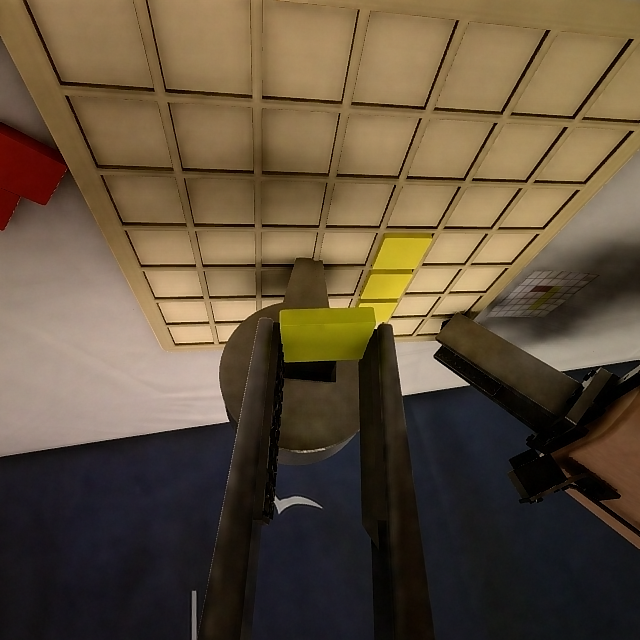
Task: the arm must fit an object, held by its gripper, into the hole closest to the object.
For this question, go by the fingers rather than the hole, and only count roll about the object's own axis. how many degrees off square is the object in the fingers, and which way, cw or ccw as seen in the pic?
6° ccw
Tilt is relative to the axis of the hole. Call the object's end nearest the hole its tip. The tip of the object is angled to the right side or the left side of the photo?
It is angled to the right side.
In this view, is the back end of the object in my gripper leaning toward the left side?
Yes
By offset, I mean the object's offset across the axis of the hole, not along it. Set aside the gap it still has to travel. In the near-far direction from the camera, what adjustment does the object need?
Move it farther from the camera.
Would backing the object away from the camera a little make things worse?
No
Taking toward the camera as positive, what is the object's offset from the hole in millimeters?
13.3 mm
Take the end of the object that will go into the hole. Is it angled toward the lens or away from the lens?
Away from the lens
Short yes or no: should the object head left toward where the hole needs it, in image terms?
Yes
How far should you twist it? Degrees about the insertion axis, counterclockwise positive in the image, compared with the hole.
-6
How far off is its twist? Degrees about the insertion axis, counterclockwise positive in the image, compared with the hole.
+6
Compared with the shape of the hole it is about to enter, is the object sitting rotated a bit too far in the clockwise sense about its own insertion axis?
No
